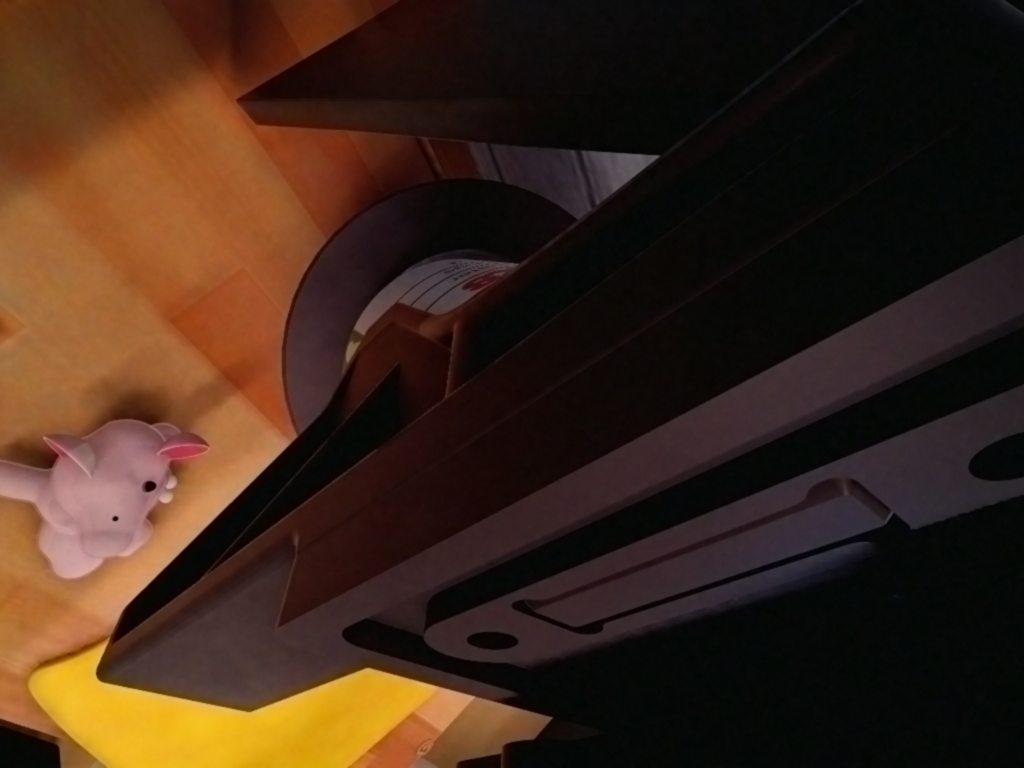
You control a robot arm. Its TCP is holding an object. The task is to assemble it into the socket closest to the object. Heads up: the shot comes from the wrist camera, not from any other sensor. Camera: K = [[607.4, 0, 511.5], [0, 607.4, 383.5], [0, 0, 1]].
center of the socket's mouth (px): (475, 366)
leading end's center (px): (458, 375)
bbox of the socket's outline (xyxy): [356, 249, 583, 478]
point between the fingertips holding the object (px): (499, 386)
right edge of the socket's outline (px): (583, 364)
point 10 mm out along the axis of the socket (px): (481, 369)
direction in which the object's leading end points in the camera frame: [-0.45, -0.21, 0.87]

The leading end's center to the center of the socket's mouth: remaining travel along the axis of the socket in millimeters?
Unclear when looking along the axis: probably 0 to 15 mm. A look from the side would help.
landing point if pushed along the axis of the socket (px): (453, 372)

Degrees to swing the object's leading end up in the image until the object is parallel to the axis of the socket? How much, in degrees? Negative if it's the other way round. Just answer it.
-7

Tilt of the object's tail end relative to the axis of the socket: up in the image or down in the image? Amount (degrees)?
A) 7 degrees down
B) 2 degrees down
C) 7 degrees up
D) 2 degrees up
A

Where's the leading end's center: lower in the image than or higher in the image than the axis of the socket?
lower

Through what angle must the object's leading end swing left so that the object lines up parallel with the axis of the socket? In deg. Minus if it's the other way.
-13

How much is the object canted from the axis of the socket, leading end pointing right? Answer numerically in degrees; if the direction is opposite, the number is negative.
-13
